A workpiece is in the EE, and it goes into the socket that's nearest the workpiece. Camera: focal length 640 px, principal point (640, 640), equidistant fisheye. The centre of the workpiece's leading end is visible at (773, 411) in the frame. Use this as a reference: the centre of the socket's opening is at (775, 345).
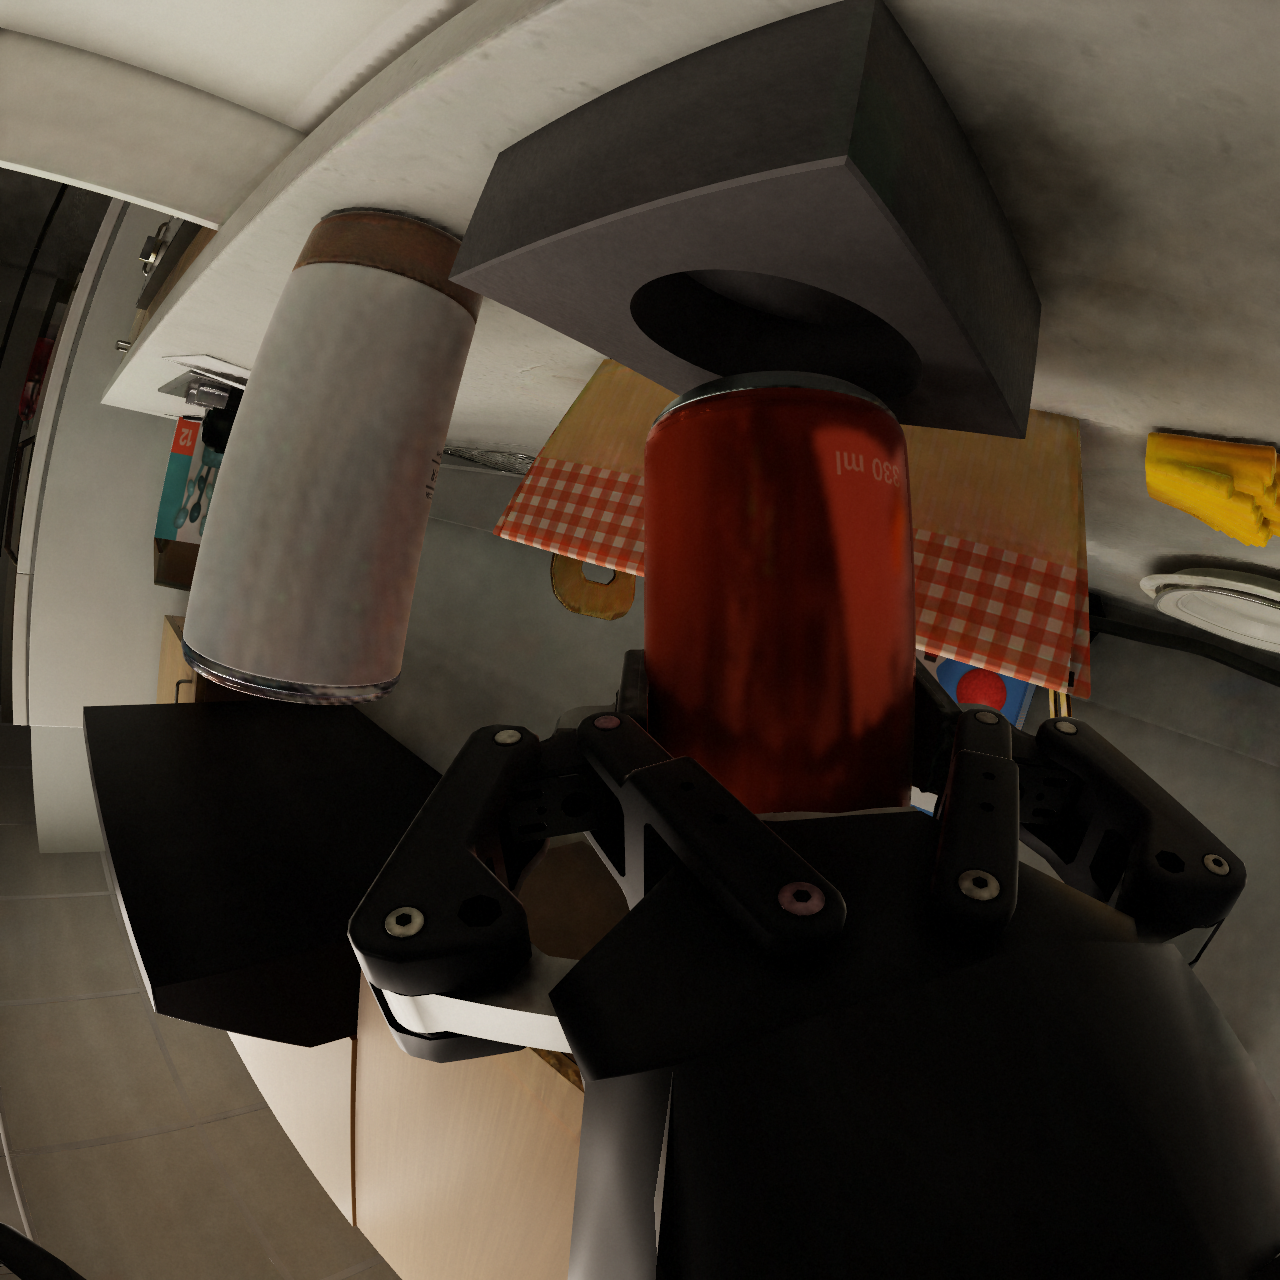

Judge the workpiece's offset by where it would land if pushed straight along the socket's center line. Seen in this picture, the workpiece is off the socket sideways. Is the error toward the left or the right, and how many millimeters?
Toward the right, 3.4 mm

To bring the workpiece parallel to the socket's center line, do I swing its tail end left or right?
left

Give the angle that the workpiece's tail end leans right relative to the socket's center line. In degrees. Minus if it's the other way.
16

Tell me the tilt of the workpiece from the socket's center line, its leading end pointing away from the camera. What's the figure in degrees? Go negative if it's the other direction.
6

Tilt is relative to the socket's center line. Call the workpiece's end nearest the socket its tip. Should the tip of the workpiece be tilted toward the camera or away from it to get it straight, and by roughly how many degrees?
Toward the camera, 6°

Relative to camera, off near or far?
Far

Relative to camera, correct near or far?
Near

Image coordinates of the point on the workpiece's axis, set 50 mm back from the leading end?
(780, 605)

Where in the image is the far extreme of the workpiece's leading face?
(766, 444)

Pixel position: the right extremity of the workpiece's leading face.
(876, 414)

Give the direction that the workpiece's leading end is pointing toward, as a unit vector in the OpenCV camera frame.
[0.00, -1.00, 0.02]

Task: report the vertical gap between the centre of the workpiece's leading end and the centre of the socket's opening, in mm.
9.3 mm

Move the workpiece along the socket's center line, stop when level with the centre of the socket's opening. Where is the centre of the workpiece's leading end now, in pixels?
(781, 378)

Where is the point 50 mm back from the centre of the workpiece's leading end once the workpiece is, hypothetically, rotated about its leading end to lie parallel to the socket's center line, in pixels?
(725, 598)

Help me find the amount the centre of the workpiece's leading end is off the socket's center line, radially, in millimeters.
21.3 mm
